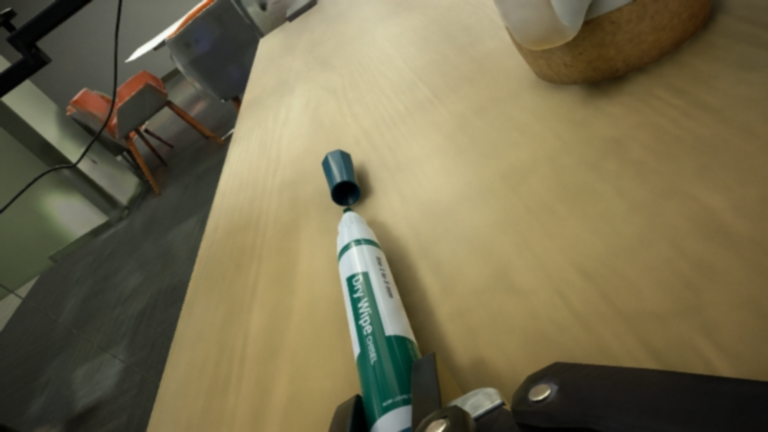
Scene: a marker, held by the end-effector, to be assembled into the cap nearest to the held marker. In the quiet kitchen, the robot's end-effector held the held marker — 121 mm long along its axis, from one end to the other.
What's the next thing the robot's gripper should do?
It's lined up and straight, so slide it straight in.
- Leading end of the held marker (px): [348, 210]
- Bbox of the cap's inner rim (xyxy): [332, 181, 358, 205]
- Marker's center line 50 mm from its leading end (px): [367, 279]
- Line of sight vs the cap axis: 29°
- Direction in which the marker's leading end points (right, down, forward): [-0.20, -0.50, 0.84]
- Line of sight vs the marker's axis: 31°
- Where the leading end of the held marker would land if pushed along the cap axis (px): [343, 190]
